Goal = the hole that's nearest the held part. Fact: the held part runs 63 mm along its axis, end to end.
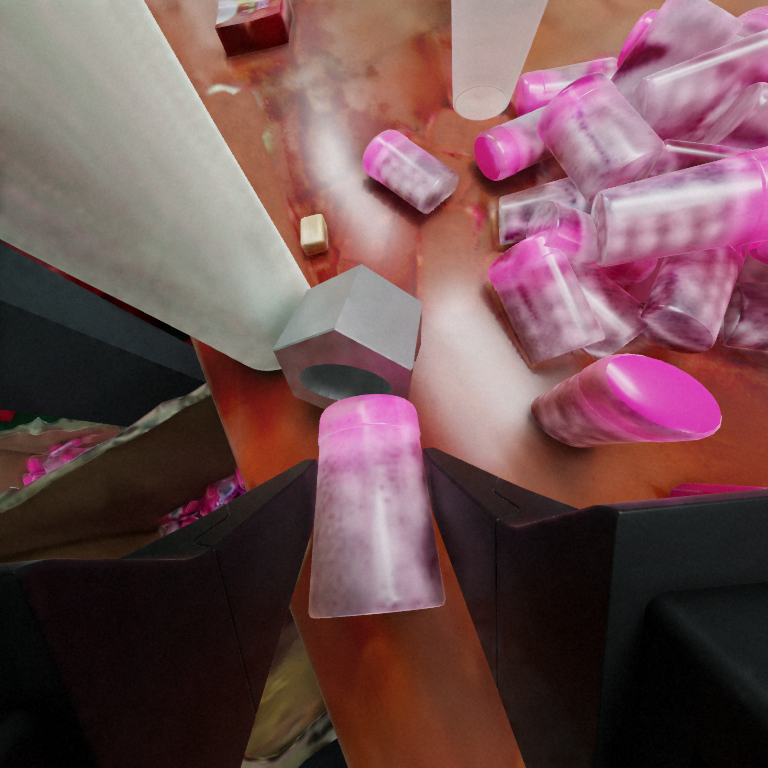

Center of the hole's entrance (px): (344, 385)
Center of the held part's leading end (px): (368, 406)
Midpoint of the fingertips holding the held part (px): (369, 468)
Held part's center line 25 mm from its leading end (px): (370, 468)
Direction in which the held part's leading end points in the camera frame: [-0.08, -0.79, 0.61]
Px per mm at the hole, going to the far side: 1.3

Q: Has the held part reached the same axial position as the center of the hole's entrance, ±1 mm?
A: No
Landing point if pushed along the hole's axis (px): (372, 388)

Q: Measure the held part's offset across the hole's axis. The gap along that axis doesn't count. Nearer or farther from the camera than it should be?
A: nearer

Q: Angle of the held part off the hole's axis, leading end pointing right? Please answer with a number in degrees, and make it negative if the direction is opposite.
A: -13.8

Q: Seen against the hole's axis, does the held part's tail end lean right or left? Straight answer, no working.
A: Right

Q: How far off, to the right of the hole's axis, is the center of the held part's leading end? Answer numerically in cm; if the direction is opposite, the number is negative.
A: +1.2

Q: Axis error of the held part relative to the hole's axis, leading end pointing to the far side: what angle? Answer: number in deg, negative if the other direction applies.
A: +4.3
